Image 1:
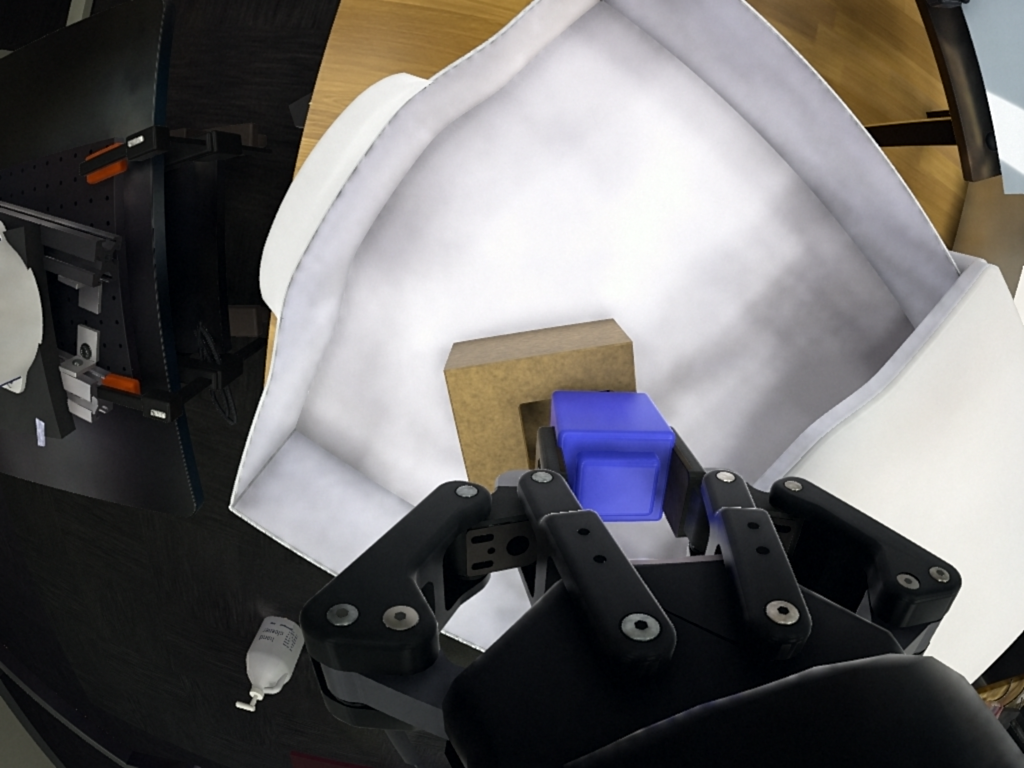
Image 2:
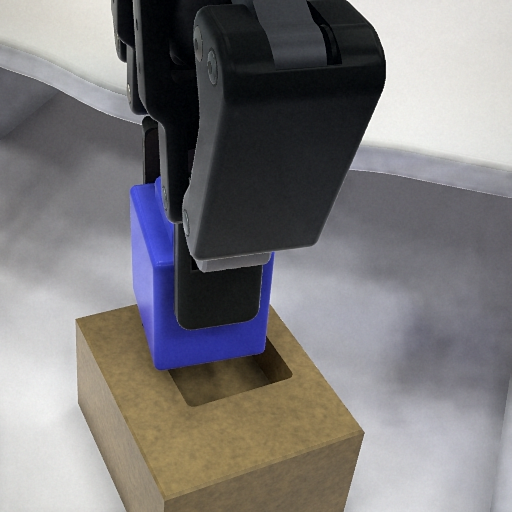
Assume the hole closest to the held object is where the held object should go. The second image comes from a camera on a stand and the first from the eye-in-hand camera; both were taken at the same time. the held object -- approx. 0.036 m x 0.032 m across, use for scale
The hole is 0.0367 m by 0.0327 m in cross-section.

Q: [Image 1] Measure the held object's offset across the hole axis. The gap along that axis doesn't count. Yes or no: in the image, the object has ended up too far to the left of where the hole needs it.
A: No
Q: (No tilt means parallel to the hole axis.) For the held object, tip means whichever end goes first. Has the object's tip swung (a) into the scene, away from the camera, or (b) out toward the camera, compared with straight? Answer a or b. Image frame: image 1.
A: a
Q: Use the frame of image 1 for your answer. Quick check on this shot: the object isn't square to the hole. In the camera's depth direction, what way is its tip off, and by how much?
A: Away from the camera, 3.1°
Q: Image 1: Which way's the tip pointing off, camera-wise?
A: Away from the camera.
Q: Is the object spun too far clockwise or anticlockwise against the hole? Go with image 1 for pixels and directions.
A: clockwise
